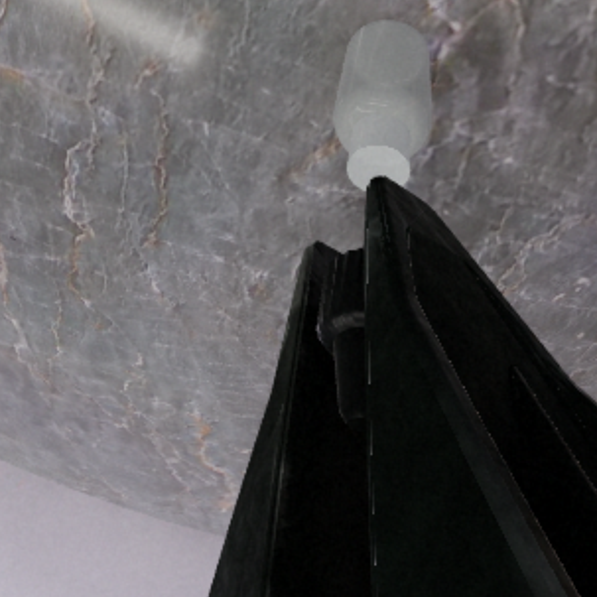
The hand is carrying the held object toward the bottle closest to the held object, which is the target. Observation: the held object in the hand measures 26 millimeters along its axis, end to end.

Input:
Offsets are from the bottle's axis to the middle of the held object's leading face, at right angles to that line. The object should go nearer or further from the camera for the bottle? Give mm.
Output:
Nearer, 2.8 mm.

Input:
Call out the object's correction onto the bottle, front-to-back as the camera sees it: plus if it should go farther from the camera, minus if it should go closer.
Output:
-2.8 mm

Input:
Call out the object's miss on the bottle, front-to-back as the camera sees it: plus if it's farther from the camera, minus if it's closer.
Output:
+2.8 mm
